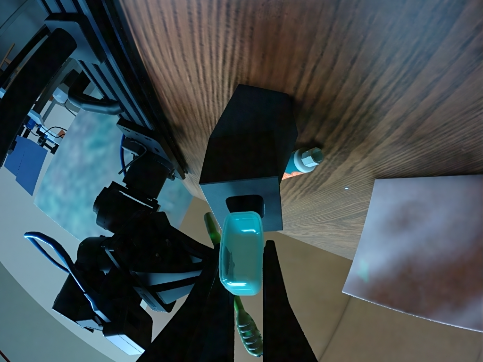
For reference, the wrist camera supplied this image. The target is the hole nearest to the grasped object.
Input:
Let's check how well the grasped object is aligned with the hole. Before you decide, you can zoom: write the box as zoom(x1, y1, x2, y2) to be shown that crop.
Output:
zoom(200, 100, 370, 270)
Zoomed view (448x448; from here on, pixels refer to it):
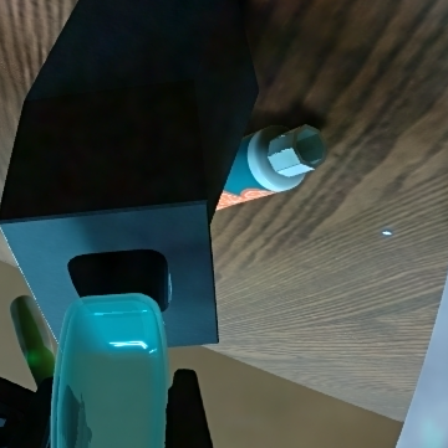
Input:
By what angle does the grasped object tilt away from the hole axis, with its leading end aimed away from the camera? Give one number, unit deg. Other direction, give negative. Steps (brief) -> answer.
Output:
If it were straight, the grasped object would be seen about 58° from end-on
It's seen about 57° from end-on
Its tail end leans 58 - 57 = 1° towards the camera, so its leading end points away from the camera
Final answer: 1
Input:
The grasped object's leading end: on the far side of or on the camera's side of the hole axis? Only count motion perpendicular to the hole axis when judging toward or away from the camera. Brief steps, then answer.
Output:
Leading end at [120, 320], hole at [122, 286]
Gap along the axis ≈ 10.5 mm
Pushed straight in, it lands at [121, 276]
Its miss has a component of 10.6 px towards the camera
Scale that way ≈ 2.87 px/mm
Offset = 10.6 / 2.87 = 3.7 mm
Final answer: camera's side
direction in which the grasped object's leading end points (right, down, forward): [0.05, -0.72, 0.69]
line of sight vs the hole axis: 55 degrees
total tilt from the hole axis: 1 degree
